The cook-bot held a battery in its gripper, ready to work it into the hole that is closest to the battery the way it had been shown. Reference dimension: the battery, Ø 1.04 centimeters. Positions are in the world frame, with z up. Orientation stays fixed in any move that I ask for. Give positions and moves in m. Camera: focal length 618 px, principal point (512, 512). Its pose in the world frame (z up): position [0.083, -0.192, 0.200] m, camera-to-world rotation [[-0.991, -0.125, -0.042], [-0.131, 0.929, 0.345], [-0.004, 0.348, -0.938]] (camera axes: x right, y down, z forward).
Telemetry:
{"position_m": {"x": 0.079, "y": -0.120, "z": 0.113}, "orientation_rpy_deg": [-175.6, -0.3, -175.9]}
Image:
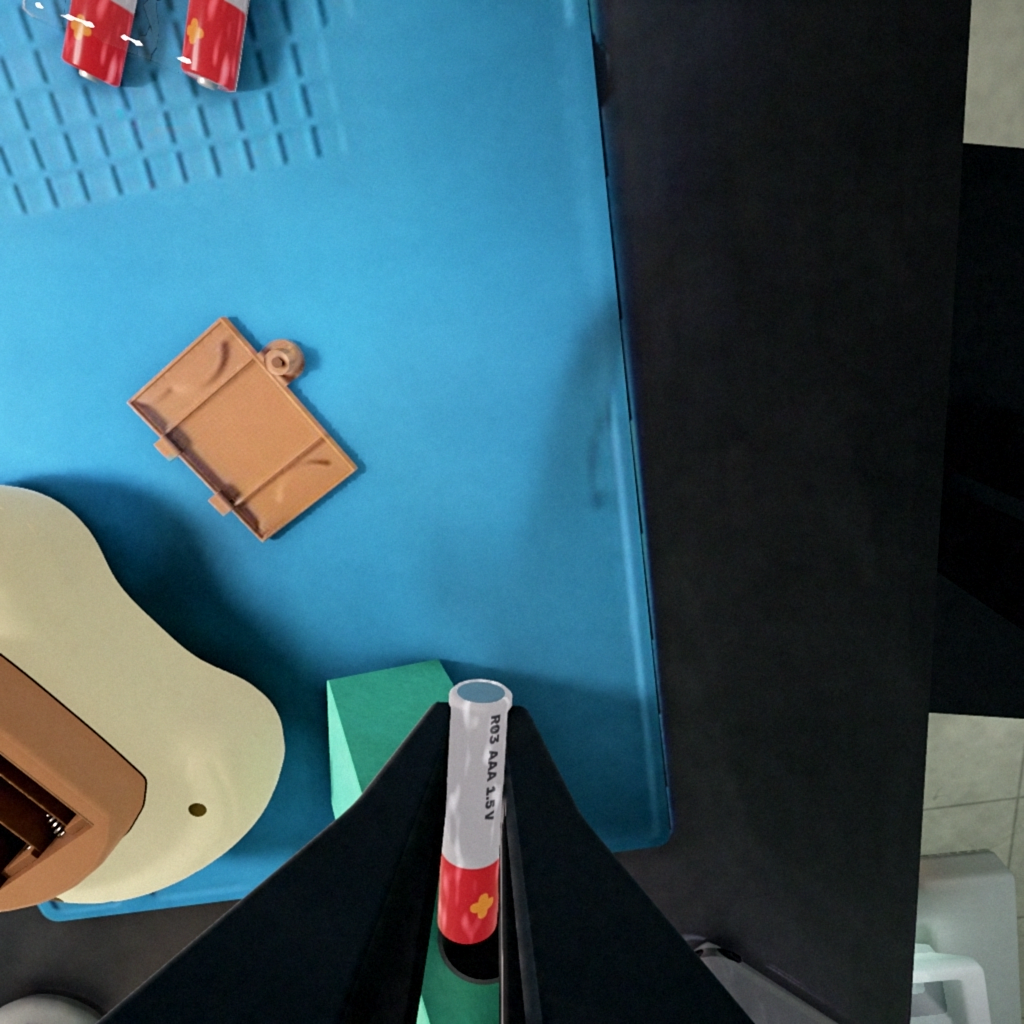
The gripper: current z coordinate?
0.113 m
